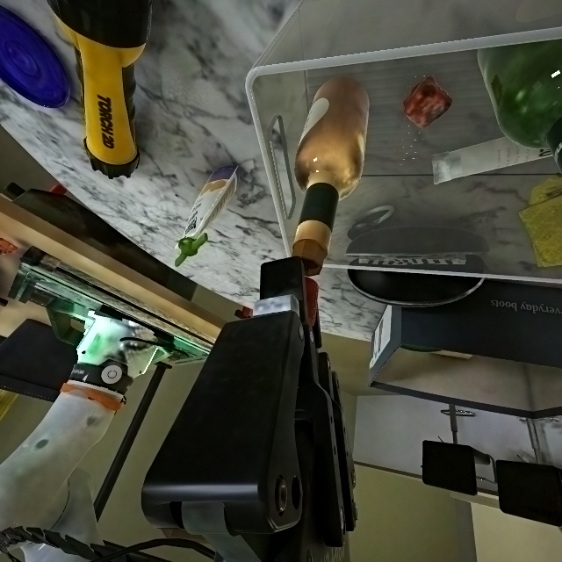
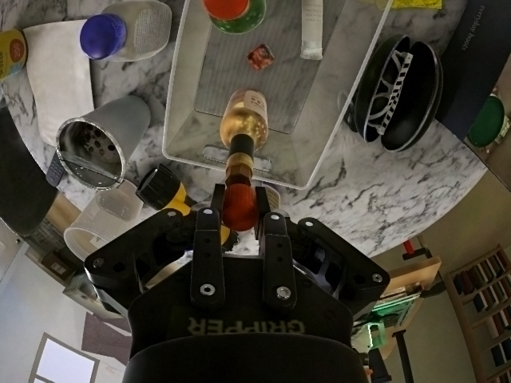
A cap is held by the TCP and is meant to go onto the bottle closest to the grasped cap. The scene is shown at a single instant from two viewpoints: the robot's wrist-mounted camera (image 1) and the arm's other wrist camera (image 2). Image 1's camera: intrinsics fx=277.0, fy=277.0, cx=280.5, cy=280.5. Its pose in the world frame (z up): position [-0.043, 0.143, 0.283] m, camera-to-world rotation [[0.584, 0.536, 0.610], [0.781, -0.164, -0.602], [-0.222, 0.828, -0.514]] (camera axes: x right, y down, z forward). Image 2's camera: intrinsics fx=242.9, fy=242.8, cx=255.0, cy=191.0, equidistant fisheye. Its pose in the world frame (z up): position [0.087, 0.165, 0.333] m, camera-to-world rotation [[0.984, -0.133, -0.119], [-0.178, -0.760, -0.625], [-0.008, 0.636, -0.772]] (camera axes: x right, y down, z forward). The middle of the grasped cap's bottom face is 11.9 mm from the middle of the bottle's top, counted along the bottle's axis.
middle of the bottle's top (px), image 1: (305, 267)
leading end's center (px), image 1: (297, 287)
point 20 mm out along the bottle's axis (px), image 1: (298, 298)
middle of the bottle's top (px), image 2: (238, 183)
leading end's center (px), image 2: (240, 197)
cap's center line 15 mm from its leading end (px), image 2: (239, 210)
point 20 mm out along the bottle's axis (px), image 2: (236, 202)
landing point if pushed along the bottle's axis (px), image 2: (240, 187)
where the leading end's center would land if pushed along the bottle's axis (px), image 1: (301, 269)
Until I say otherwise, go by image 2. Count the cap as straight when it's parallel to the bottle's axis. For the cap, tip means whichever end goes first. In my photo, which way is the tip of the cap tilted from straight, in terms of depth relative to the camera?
Away from the camera
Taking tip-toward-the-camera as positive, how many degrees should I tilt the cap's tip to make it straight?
8.3 degrees
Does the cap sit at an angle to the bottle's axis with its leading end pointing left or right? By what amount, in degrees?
1.3 deg left
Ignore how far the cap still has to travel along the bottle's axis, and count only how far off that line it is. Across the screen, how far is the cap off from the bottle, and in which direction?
2.3 mm to the right
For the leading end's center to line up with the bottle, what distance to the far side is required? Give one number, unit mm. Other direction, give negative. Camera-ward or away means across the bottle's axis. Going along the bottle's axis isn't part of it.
-2.9
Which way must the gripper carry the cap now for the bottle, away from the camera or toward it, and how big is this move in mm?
Toward the camera, 2.9 mm.
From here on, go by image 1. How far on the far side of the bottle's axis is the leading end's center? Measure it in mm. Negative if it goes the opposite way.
3.3
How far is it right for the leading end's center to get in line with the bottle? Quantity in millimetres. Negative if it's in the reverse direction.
1.8
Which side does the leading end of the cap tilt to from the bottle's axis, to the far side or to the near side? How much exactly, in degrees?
2.0 deg to the far side
